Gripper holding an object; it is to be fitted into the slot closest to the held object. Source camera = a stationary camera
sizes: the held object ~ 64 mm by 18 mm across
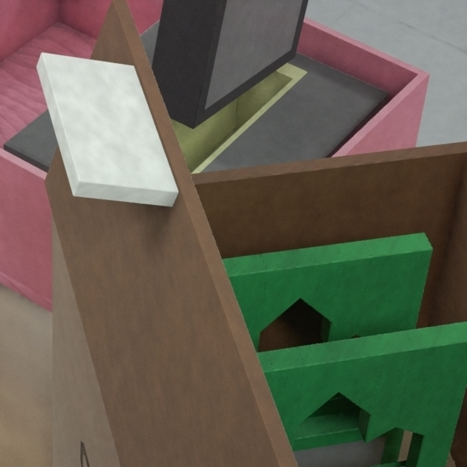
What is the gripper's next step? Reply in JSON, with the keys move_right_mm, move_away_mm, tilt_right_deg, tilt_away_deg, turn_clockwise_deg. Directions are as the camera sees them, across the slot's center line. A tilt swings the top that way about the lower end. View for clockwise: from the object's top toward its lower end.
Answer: {"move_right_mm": -2.2, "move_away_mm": -2.5, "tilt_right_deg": -6, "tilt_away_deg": -7, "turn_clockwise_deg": 1}

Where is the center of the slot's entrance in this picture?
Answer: [212, 116]

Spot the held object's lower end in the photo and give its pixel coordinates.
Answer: [222, 80]

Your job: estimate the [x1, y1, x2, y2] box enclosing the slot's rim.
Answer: [126, 55, 293, 182]

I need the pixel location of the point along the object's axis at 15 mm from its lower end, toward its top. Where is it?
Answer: [231, 39]

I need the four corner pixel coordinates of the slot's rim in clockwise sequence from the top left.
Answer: [126, 156], [241, 55], [293, 78], [180, 182]

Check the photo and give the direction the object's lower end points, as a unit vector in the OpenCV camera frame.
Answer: [-0.18, 0.80, 0.57]

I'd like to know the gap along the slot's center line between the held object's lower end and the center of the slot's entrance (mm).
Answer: 12.7

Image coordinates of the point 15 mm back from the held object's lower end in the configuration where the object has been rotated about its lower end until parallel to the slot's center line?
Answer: [226, 42]

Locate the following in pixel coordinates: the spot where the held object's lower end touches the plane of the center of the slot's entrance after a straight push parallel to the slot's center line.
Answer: [219, 112]

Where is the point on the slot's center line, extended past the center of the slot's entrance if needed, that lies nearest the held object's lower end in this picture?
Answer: [215, 84]
